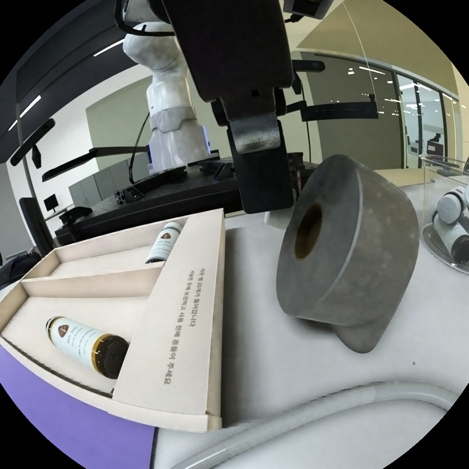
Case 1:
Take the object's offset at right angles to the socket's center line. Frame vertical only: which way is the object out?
Toward the top

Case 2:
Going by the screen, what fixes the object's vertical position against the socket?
Bring it lower

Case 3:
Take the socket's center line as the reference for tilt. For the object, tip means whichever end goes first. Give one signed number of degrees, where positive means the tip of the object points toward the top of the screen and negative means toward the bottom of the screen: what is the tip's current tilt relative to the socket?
3

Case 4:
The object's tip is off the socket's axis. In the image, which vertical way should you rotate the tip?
Down

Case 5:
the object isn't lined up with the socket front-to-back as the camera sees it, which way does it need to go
forward, toward the camera
